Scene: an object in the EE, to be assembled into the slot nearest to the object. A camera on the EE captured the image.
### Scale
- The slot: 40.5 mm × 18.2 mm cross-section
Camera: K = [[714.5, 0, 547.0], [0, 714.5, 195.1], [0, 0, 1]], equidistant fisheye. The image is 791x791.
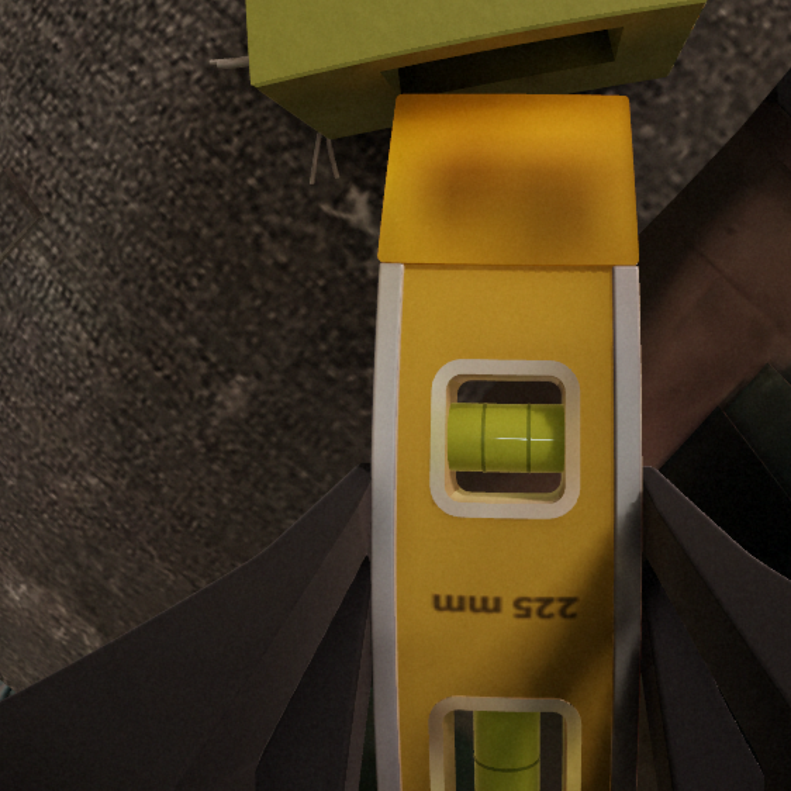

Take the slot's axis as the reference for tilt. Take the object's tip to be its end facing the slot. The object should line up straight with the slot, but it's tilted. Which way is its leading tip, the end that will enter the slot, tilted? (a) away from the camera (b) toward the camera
a
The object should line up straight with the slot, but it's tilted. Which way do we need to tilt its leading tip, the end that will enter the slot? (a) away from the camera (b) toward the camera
b
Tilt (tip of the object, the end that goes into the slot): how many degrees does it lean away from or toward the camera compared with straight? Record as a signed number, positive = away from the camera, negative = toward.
11°
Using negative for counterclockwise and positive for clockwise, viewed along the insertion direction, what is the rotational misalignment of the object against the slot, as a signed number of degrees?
+3°
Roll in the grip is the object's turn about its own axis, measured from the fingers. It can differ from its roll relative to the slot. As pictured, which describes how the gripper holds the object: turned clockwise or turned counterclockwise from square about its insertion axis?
It's held turned counterclockwise from square.
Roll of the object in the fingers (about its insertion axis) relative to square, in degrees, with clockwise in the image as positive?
-2°
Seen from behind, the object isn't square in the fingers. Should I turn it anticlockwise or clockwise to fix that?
clockwise
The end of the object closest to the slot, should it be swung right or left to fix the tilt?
It should be swung left.
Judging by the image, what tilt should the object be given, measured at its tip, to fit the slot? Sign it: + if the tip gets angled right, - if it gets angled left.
-11°
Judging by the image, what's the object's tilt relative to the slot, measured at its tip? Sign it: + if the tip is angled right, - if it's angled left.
11°
